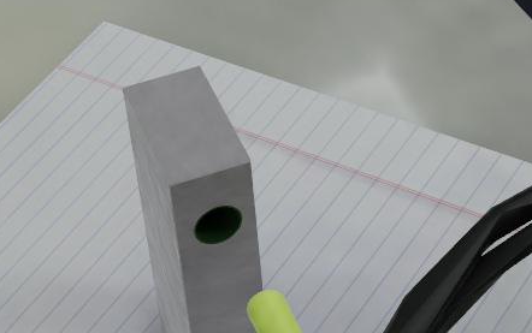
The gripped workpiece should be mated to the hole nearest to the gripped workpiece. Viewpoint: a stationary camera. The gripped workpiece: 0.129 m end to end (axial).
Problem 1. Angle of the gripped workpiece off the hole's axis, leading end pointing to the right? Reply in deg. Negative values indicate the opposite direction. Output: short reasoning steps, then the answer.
Leading end at (263, 300)
10 mm back along its center line: (276, 326)
If it were straight, that would be at (276, 326)
The difference has a component of 0.1 px to the left
At about 3.73 px/mm, that's 0.1 / 3.73 = 0.0 mm
Its rear end leans asin(0.0 / 10) = 0° that way
Final answer: 0
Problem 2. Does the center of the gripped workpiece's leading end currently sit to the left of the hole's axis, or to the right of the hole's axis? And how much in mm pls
right, 1.8 mm
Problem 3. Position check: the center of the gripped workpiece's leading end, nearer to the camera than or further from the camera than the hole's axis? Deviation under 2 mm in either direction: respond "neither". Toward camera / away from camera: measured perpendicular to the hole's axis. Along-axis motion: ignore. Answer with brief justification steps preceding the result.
Leading end at (263, 300), hole at (218, 225)
Gap along the axis ≈ 36.2 mm
Pushed straight in, it lands at (219, 214)
Its miss has a component of 9.0 px nearer to the camera
Scale that way ≈ 2.36 px/mm
Offset = 9.0 / 2.36 = 3.8 mm
Final answer: nearer
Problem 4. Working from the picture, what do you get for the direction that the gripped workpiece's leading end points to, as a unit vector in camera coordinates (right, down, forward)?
[-0.32, -0.62, 0.72]
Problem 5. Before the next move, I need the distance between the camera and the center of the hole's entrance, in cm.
47.7 cm
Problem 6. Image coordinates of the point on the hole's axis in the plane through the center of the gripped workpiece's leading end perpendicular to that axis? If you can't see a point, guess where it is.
(261, 311)
